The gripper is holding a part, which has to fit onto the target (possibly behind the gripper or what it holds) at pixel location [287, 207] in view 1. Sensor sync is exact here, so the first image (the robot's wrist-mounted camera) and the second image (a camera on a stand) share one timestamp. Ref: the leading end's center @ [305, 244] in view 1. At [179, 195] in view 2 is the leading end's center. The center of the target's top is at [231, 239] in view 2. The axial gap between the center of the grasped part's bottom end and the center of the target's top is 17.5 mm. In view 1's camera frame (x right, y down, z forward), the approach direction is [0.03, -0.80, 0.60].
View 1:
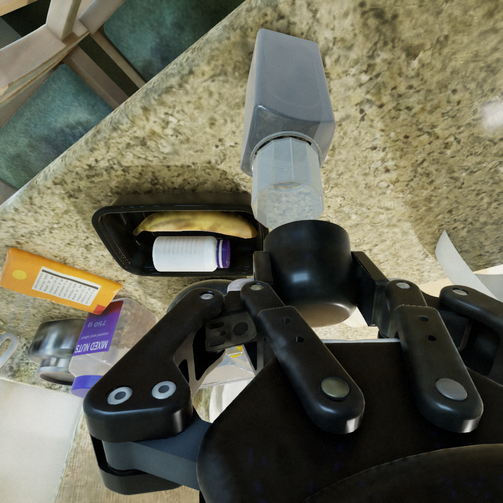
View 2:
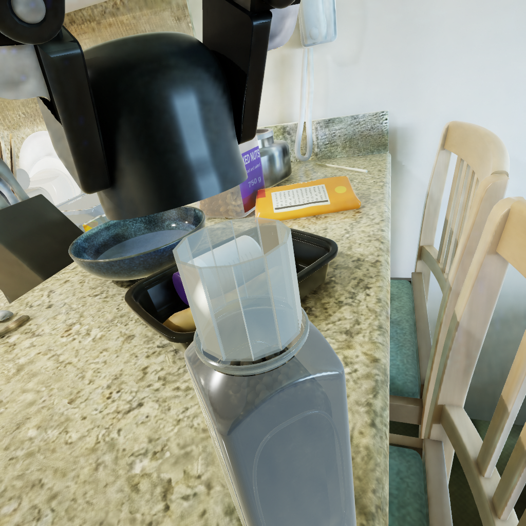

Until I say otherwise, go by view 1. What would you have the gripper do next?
Tilt the part's rear end 7° closer to the camera, pivoting on its leading end. Shift the part 8.3 mm left and 11.3 mm closer to the camera. Then guide it straight on.
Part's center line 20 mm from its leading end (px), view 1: [308, 277]
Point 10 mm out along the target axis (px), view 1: [288, 221]
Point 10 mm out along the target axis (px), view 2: [225, 212]
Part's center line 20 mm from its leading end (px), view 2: [157, 131]
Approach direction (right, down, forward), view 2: [0.16, 0.88, 0.45]
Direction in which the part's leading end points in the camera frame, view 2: [0.24, 0.90, 0.36]
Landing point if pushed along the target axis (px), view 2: [192, 243]
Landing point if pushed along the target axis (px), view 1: [303, 220]
